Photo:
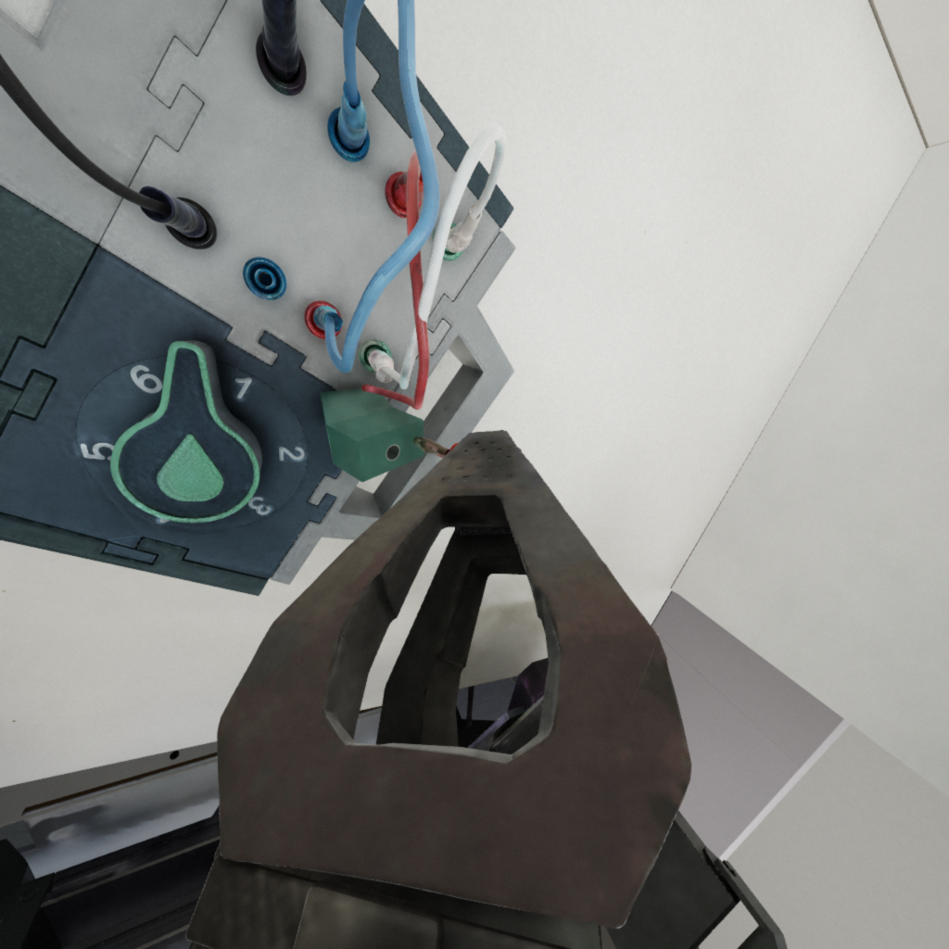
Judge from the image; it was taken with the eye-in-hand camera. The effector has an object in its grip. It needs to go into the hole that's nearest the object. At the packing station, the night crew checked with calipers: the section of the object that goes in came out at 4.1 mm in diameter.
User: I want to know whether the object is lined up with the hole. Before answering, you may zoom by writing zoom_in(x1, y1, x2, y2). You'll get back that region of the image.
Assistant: zoom_in(370, 390, 470, 490)
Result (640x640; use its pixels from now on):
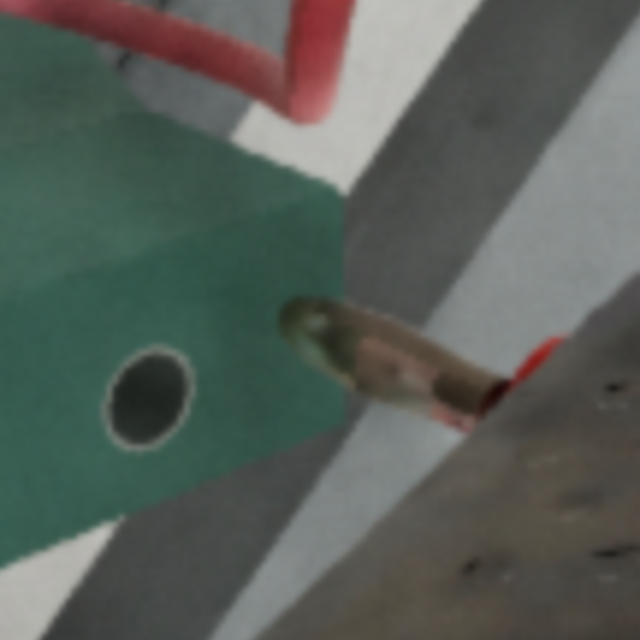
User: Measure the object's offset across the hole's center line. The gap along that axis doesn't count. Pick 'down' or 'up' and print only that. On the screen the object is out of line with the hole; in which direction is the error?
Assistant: up
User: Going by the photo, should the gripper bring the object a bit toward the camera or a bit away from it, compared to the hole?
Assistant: A bit toward the camera, 4.4 mm.
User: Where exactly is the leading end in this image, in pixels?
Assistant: (294, 318)
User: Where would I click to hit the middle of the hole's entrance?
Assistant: (149, 399)
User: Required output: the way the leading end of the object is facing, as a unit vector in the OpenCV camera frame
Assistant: [-0.76, -0.37, 0.54]
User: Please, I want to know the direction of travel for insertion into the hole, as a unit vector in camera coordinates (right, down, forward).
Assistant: [-0.76, -0.36, 0.53]
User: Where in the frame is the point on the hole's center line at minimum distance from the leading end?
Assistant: (179, 415)
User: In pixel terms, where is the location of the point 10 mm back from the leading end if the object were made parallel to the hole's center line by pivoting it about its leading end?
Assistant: (431, 381)
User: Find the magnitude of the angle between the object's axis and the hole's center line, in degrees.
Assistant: 1
